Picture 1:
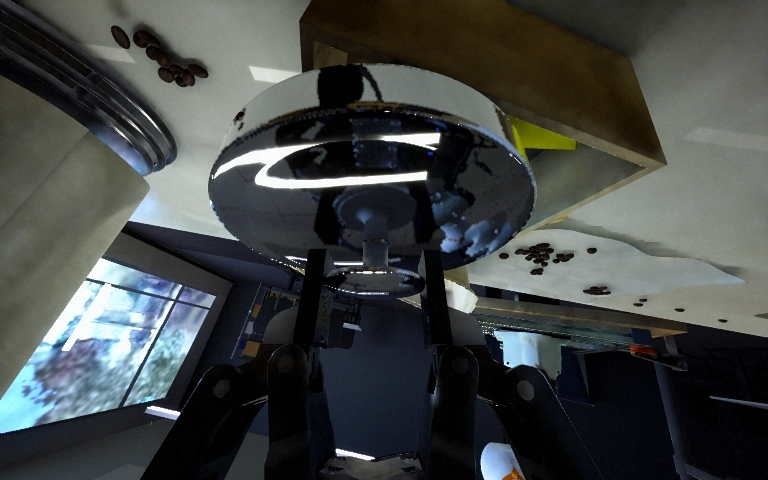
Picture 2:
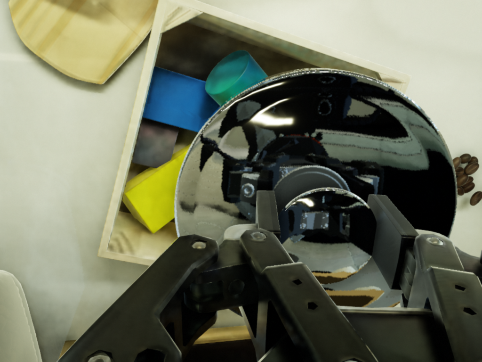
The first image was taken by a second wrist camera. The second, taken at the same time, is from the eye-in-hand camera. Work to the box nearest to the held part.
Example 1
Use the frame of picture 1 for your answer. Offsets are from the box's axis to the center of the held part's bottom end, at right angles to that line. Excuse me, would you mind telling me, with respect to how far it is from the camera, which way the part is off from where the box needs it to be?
Too near the camera
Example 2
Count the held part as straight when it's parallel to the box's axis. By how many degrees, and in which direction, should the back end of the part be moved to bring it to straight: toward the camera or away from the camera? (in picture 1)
3°, away from the camera
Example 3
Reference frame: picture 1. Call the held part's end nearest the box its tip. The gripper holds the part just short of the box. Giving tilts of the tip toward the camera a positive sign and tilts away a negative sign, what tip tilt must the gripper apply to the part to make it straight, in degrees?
+3°
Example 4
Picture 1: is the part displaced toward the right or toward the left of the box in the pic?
toward the left
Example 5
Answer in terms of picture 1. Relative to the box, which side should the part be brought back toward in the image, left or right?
Right
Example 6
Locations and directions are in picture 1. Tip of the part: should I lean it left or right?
Right.
